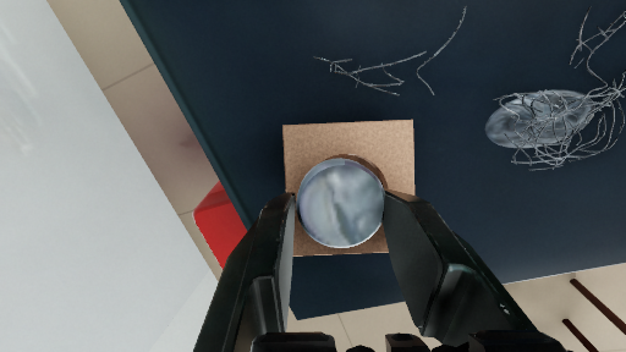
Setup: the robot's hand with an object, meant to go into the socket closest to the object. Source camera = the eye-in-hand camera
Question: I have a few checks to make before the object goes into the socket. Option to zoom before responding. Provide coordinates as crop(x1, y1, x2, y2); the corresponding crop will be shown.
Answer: crop(230, 90, 400, 260)
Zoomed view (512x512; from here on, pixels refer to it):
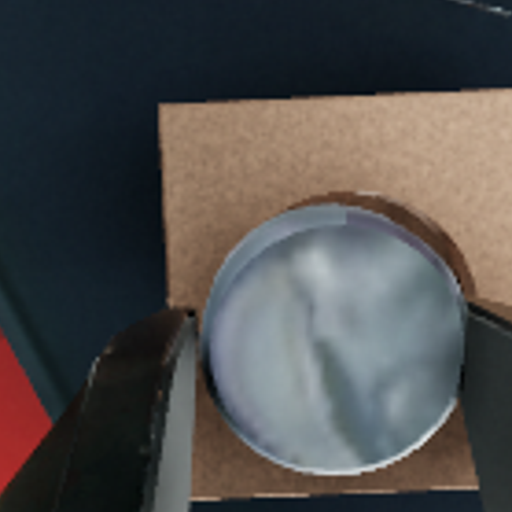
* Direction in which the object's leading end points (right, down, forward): [0.00, -0.17, 0.99]
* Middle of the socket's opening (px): (351, 319)

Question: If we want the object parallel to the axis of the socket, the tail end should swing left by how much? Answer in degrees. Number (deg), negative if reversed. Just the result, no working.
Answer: 0
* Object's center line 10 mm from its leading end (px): (334, 343)
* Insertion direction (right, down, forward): [0.00, -0.05, 1.00]
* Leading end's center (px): (327, 325)

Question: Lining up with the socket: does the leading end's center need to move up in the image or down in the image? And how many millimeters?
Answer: Up, 0.3 mm

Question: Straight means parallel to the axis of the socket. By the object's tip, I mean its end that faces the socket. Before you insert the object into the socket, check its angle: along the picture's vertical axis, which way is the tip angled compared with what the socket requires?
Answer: Up

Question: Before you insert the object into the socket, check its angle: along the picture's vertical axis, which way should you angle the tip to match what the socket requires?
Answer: Down
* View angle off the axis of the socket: 11°
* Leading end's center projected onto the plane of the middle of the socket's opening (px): (323, 320)
